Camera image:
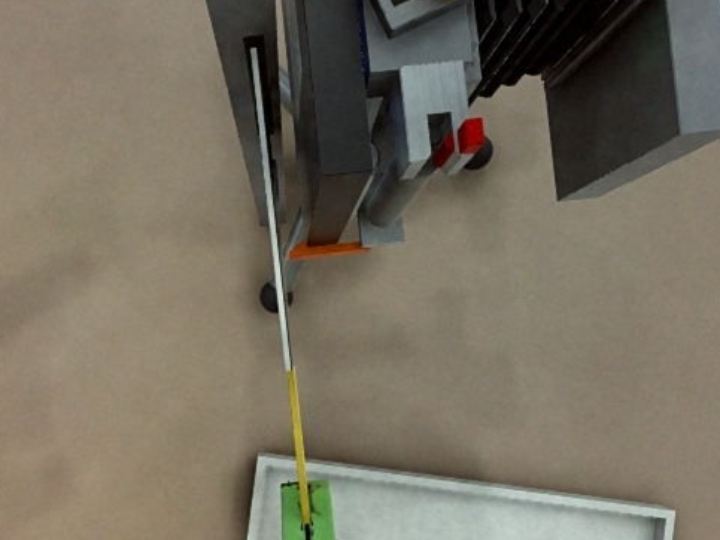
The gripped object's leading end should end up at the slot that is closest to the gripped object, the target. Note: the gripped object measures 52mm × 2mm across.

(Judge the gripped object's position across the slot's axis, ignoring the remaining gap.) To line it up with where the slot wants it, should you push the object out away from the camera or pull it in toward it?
Pull in
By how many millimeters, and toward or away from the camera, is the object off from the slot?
2 mm away from the camera.
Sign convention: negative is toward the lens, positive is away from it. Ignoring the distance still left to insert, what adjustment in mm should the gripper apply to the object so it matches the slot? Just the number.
-2
